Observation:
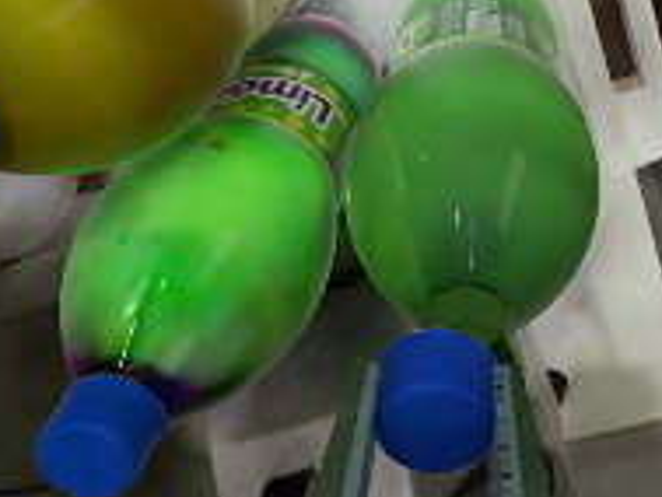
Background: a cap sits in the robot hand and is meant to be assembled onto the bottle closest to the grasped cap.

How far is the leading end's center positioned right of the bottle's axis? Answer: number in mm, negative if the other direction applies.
-7.7
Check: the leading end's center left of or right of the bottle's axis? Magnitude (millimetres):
Left, 7.7 mm
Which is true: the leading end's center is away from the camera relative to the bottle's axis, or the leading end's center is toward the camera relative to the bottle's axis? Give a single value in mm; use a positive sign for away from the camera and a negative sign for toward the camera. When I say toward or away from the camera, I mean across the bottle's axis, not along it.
2.0
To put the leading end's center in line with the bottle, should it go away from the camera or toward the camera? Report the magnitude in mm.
Toward, 2.0 mm
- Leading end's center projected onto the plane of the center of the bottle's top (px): (439, 363)
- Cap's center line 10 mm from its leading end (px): (436, 405)
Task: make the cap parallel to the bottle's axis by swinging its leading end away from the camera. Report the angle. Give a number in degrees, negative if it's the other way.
1
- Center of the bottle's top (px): (468, 358)
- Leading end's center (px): (438, 375)
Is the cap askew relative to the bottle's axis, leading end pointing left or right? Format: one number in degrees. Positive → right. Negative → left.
-1
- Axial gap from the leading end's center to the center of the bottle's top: 4.6 mm
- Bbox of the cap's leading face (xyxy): [377, 328, 498, 420]
